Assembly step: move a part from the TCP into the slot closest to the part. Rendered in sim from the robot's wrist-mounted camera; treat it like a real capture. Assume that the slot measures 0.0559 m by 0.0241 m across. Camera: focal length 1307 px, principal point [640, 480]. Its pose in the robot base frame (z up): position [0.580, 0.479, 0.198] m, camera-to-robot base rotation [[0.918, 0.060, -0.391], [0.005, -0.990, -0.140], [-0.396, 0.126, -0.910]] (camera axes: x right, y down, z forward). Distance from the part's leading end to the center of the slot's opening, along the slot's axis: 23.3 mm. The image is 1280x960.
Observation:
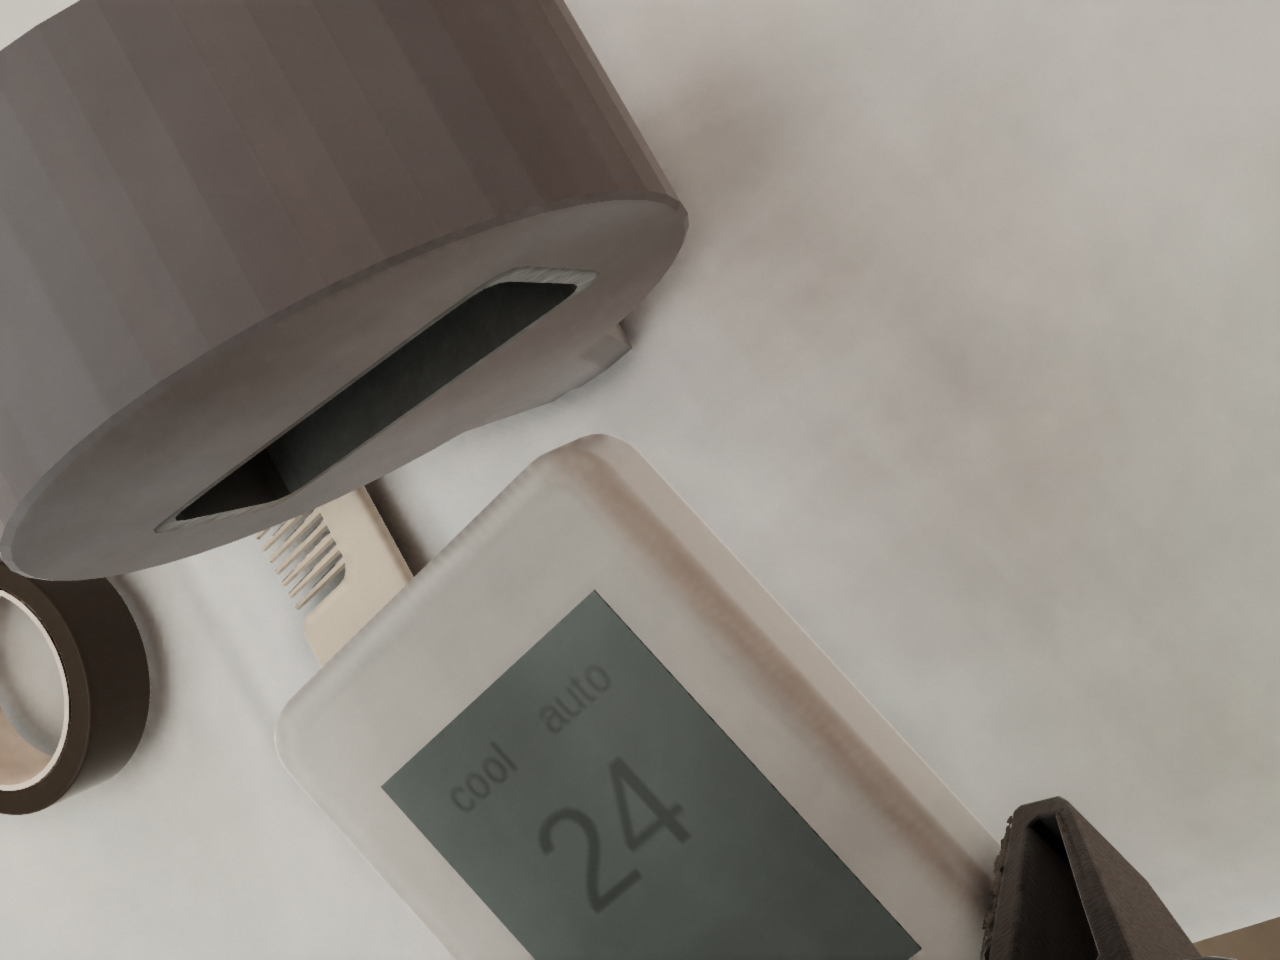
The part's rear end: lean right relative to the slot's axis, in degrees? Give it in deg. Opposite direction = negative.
13
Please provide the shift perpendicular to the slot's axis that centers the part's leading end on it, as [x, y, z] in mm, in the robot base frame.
[-4.2, -2.7, -14.3]
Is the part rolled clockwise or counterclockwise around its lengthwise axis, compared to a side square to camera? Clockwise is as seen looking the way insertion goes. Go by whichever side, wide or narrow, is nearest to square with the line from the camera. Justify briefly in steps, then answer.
Across its leading end, its midline runs from [296, 700] to [574, 430]
Square to the camera, that would run from [265, 716] to [584, 433]
So it's rolled about 25° counterclockwise
=> counterclockwise
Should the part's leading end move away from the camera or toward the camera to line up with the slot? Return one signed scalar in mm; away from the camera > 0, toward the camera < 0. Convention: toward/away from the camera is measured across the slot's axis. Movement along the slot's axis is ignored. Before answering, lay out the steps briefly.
Leading end at [429, 571], slot at [374, 404]
Gap along the axis ≈ 23.3 mm
Pushed straight in, it lands at [331, 391]
Its miss has a component of 31.1 px toward the camera
Scale that way ≈ 2.11 px/mm
Offset = 31.1 / 2.11 = 14.7 mm
=> 14.7
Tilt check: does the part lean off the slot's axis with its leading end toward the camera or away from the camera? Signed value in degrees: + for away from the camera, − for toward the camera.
-1
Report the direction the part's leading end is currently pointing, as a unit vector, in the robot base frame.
[-0.68, 0.72, 0.13]
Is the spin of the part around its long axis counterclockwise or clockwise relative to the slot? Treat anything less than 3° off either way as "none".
clockwise
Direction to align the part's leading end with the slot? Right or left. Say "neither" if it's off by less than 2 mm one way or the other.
right
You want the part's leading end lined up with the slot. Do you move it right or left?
right
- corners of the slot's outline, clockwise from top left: [161, 525], [491, 280], [586, 284], [284, 499]
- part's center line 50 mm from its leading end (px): [733, 908]
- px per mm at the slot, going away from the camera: 1.9
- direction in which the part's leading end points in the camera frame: [-0.68, -0.74, 0.04]
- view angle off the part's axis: 84°
